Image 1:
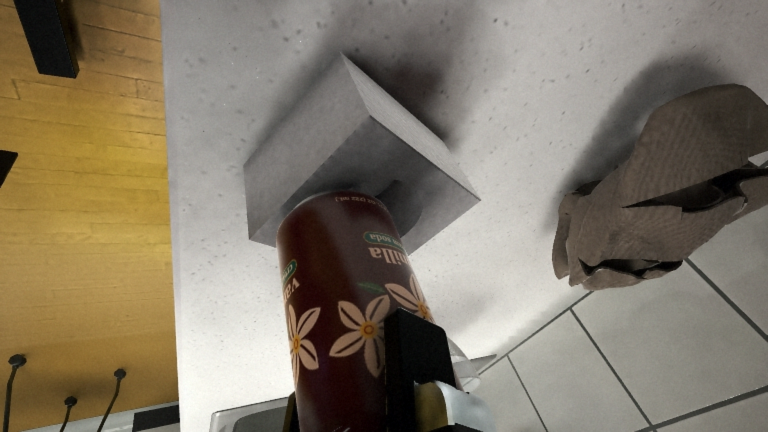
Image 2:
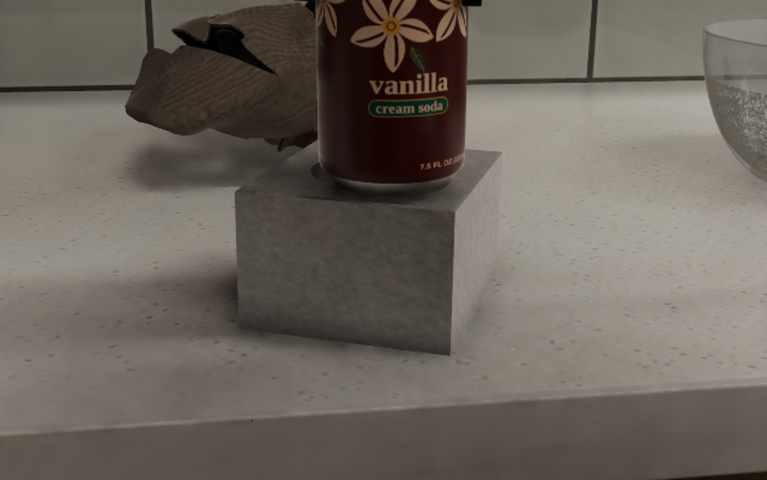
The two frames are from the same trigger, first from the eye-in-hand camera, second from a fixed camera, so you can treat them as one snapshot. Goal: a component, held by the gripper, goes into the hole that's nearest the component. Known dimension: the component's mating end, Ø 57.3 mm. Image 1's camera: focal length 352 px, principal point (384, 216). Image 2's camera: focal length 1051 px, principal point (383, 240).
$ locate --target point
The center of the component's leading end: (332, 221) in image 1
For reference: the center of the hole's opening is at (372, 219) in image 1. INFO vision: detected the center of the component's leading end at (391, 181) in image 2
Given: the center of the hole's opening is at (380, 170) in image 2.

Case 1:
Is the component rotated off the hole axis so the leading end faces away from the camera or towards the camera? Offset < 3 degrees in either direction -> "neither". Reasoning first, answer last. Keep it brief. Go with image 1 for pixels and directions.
Leading end at (332, 221)
50 mm back along its center line: (356, 309)
If it were straight, that would be at (356, 309)
The difference has a component of 0.7 px towards the camera
At about 1.04 px/mm, that's 0.7 / 1.04 = 0.7 mm
Its tail end leans asin(0.7 / 50) = 1° that way, so its leading end points away from the camera
=> neither
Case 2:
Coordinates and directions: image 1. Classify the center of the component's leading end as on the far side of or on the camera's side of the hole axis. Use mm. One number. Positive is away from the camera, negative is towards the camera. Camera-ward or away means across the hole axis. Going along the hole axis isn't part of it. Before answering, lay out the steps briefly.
Image 1: leading end at (332, 221), hole at (372, 219)
Image 2: leading end at (391, 181), hole at (380, 170)
Let g be the gap along the axis, d the offset away from image 1's camera, and s the offset to the right in image 1
s ≈ -20.2 mm
In image 1 it looks -6.1 mm out along the axis: 0.79 g + 0.61 d + 0.04 s = -6.1
In image 2 it looks 4.5 mm across the axis (right is positive): 0.78 d - 0.62 s = 4.5
Solving: g = 1.2 mm, d = -10.3 mm
=> -10.3
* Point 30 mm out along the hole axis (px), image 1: (389, 265)
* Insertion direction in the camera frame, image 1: [-0.29, -0.73, 0.61]
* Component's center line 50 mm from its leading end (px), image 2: (392, 54)
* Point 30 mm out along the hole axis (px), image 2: (381, 98)
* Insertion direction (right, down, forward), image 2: [-0.01, 0.95, 0.31]
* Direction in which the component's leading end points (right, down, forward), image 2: [0.00, 0.95, 0.32]
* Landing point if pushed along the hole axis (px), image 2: (391, 184)
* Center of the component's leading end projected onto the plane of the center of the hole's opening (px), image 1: (332, 219)
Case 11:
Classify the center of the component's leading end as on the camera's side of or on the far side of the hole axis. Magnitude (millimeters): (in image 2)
Camera's side, 22.3 mm
